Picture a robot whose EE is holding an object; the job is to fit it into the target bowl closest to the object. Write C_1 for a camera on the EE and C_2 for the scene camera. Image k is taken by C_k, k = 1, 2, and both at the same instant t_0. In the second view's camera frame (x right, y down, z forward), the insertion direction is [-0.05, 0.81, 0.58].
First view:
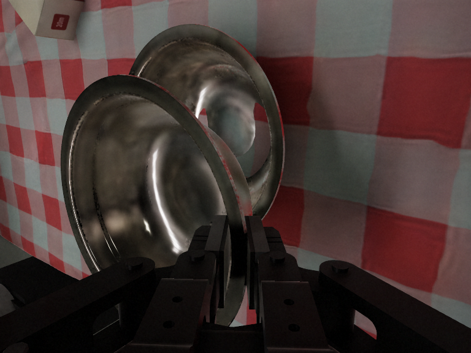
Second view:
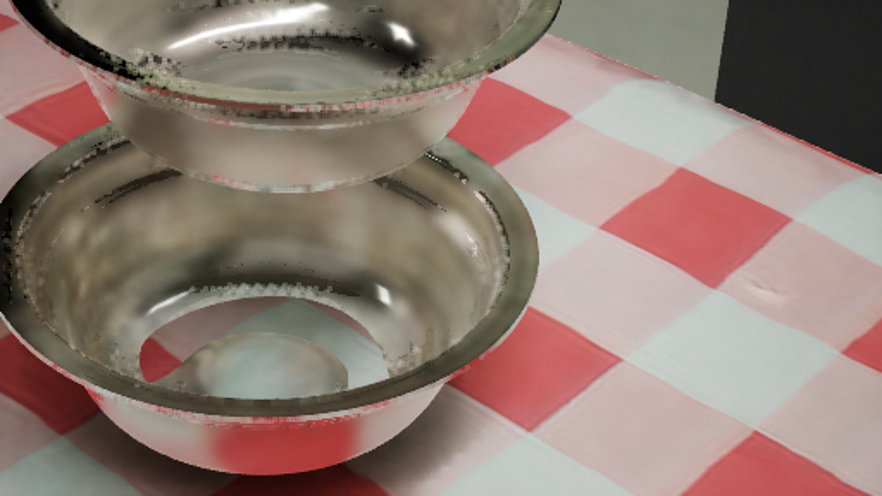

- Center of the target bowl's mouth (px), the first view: [189, 139]
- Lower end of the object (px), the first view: [197, 194]
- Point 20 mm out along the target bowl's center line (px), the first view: [164, 144]
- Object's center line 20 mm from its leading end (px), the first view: [171, 204]
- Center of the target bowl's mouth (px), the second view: [261, 240]
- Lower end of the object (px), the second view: [282, 116]
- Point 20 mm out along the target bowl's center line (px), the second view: [261, 171]
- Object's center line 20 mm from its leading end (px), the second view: [284, 47]
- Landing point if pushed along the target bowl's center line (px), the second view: [282, 165]
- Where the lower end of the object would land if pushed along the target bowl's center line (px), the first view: [213, 188]
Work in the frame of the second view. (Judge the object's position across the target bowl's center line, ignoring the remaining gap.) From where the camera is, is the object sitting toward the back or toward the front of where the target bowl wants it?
back
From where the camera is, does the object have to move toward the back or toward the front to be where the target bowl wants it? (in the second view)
front
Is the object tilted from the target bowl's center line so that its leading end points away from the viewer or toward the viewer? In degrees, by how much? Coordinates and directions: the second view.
0 degrees
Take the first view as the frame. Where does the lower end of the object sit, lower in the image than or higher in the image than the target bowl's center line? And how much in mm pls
32.5 mm lower
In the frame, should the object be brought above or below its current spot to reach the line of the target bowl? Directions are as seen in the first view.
Above
